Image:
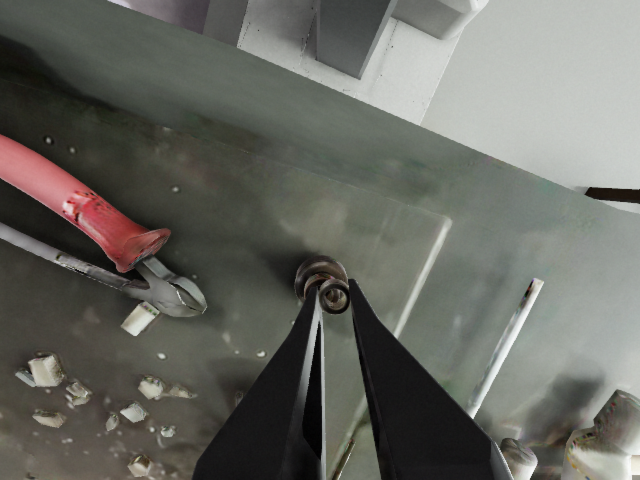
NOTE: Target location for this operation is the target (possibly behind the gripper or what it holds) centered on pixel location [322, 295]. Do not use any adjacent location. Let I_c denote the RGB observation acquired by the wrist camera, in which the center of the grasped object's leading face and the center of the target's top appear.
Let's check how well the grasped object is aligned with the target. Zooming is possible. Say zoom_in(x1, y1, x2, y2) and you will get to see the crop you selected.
zoom_in(280, 230, 390, 340)
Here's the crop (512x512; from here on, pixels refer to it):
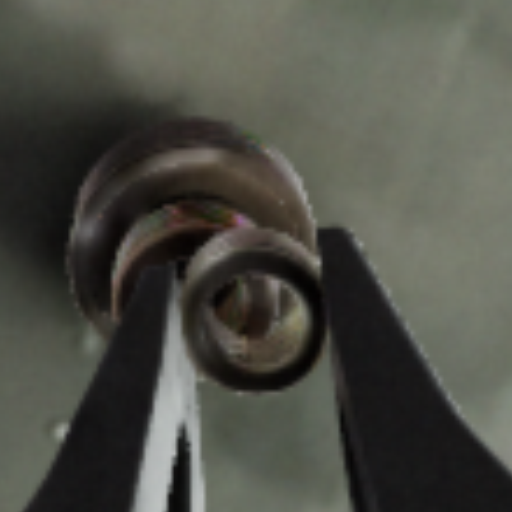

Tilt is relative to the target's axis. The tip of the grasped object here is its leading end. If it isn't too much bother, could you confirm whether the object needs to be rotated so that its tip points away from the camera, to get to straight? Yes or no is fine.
No

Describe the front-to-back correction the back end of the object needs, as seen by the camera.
Leaning away from the camera

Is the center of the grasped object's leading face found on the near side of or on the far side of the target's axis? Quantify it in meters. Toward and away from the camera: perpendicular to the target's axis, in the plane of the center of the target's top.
0.002 m to the near side

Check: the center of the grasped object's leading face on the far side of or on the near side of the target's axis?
near side

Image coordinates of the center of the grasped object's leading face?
[254, 295]

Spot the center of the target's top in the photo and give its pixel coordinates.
[196, 305]

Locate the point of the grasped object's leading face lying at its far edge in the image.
[260, 365]

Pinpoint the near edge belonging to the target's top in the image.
[187, 227]

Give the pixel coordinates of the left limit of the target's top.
[111, 313]

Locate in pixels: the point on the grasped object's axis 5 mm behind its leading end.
[253, 311]

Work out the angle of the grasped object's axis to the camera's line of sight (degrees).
19.0

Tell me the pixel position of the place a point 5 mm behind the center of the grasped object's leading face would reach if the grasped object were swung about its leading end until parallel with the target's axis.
[257, 317]
